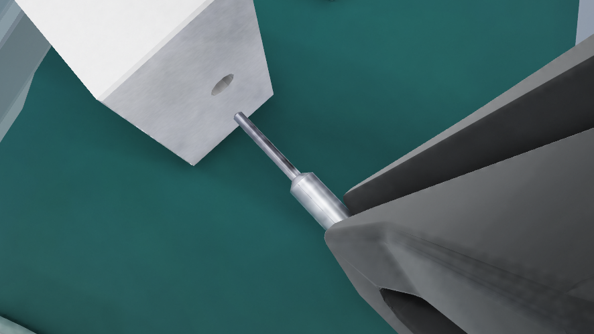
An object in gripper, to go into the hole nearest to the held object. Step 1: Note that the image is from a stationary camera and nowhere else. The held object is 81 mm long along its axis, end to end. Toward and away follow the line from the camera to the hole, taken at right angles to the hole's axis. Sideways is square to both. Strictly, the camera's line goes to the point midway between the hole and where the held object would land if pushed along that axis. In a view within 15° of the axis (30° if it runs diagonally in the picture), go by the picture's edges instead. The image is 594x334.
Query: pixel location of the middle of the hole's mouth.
(222, 84)

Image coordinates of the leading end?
(236, 114)

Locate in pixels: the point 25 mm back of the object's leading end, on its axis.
(323, 205)

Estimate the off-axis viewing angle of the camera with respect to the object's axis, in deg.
74°

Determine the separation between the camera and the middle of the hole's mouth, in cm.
10.9 cm

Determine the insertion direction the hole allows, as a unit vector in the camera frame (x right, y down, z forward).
[-0.63, -0.70, 0.35]

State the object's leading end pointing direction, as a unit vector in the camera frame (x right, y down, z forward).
[-0.62, -0.69, 0.36]

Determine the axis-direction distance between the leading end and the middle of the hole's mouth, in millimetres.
6.5 mm

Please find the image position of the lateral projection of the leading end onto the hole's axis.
(243, 106)

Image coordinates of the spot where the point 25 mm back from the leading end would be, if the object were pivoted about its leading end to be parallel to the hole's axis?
(322, 205)

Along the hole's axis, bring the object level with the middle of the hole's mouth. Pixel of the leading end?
(216, 92)

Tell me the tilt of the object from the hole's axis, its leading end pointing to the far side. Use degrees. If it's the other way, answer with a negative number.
1

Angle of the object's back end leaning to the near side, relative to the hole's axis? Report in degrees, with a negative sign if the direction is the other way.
1

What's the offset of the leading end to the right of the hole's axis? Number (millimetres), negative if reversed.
-2.2

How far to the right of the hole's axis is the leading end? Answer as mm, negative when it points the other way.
-2.2
